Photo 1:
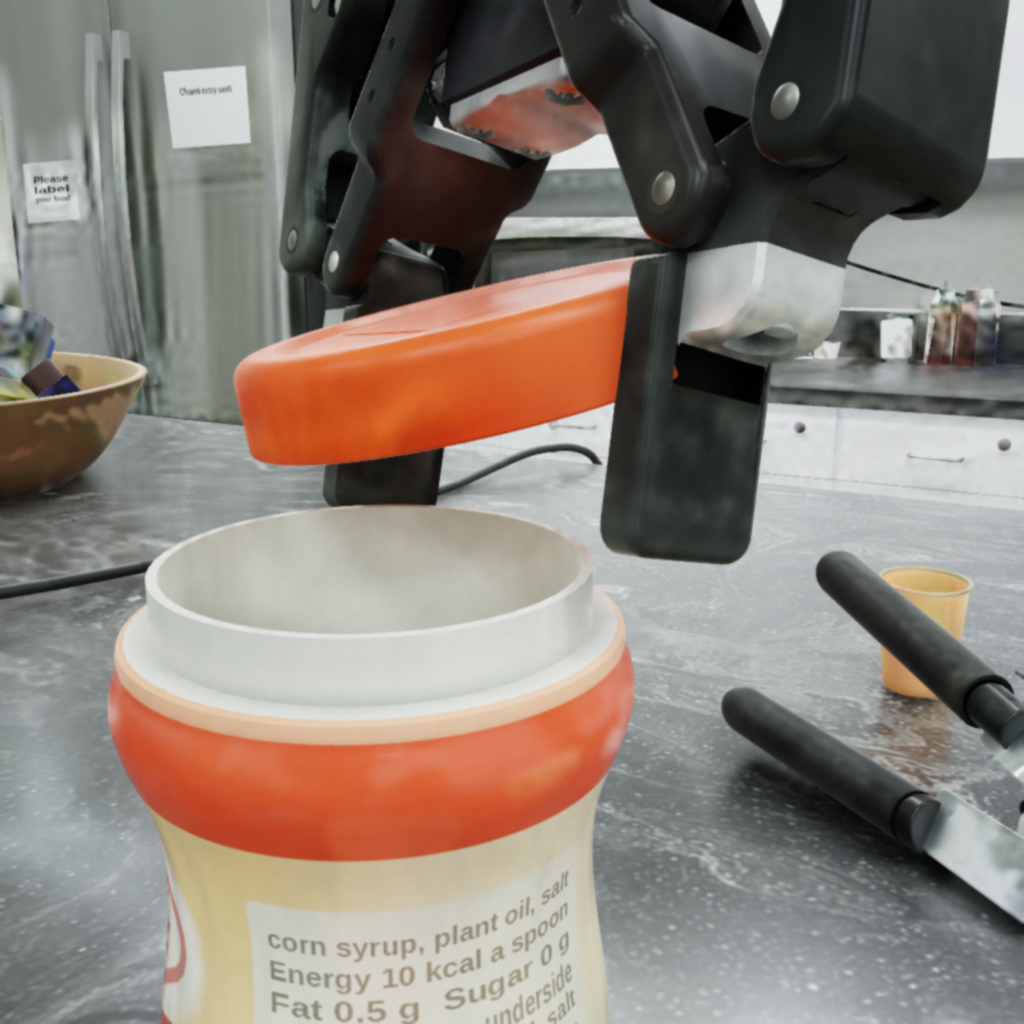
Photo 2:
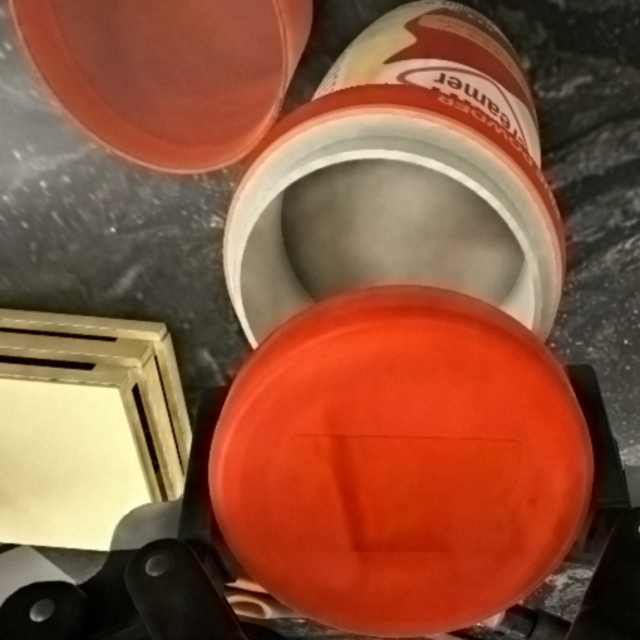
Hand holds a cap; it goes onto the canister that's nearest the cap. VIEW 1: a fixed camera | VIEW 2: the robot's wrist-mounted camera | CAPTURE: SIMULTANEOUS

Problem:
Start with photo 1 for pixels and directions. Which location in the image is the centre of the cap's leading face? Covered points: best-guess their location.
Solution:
[485, 393]
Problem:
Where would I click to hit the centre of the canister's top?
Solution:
[374, 557]
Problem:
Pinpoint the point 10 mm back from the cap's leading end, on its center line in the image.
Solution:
[471, 330]
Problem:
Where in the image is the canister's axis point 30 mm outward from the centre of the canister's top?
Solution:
[368, 352]
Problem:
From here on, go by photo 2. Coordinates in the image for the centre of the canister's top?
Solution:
[387, 309]
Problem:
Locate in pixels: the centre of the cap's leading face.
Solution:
[405, 462]
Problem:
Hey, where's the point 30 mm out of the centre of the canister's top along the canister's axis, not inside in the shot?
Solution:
[367, 394]
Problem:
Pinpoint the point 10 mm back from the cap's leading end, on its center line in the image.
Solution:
[406, 489]
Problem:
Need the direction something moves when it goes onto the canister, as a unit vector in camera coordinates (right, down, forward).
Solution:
[0.04, -0.64, 0.77]
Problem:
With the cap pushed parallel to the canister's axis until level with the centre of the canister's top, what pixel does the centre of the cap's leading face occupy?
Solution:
[414, 399]
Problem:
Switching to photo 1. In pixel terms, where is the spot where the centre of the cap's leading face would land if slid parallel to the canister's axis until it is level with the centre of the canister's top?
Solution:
[486, 526]
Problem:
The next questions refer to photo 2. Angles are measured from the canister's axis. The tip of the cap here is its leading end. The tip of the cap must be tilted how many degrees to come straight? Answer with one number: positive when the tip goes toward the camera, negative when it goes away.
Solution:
+12°
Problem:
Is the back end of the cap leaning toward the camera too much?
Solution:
Yes
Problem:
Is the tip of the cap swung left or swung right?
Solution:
It's swung left.
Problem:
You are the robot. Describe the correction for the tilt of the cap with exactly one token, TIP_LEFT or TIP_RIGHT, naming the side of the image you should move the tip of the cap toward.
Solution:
TIP_RIGHT
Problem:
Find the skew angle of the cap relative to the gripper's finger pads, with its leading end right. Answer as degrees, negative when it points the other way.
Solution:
0
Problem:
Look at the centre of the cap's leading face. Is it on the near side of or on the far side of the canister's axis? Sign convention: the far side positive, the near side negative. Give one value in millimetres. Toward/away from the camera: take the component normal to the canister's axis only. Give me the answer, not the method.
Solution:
21.7
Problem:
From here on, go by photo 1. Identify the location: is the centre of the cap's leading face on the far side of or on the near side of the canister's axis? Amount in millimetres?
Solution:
far side, 16.1 mm
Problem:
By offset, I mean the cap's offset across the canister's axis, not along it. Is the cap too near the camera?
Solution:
No
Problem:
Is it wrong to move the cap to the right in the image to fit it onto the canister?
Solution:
Yes
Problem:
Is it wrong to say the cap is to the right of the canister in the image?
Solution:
No
